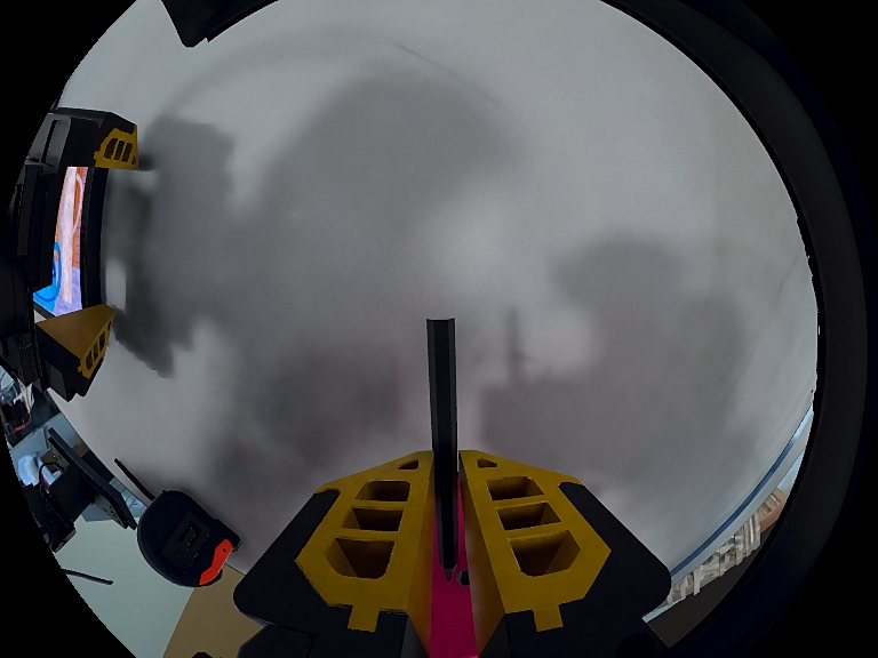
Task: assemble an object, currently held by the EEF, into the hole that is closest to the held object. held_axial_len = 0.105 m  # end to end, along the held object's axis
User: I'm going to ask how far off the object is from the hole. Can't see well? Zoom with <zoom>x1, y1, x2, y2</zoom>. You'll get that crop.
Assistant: <zoom>390, 490, 510, 610</zoom>
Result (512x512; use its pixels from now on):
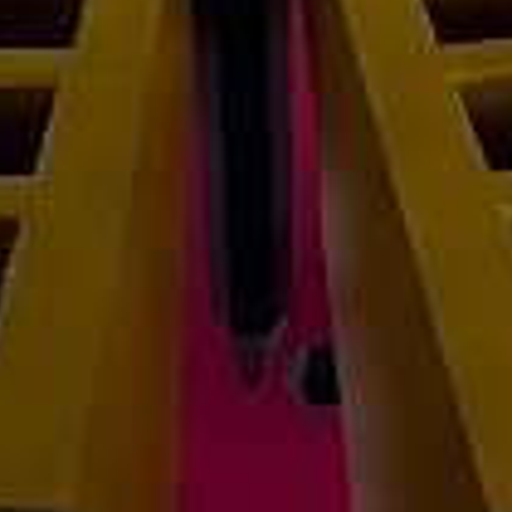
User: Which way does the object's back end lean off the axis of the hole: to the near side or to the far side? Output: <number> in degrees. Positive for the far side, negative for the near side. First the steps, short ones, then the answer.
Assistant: Leading end at [253, 386]
30 mm back along its center line: [246, 188]
If it were straight, that would be at [252, 232]
The difference has a component of 46.6 px to the far side
At about 9.62 px/mm, that's 46.6 / 9.62 = 4.8 mm
Its back end leans asin(4.8 / 30) = 9° that way, so its leading end points to the near side
Answer: +9
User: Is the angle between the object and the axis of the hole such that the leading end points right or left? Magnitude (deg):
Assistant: 1° right
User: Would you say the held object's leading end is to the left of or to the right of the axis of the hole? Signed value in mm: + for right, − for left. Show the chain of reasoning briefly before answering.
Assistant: Leading end at [253, 386], hole at [331, 374]
Gap along the axis ≈ 4.8 mm
Pushed straight in, it lands at [253, 405]
Its miss has a component of 76.8 px left
Scale that way ≈ 10.24 px/mm
Offset = 76.8 / 10.24 = 7.5 mm
Answer: -7.5
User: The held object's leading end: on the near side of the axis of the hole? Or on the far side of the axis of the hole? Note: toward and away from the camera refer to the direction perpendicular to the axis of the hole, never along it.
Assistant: Near side
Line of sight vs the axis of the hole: 27°
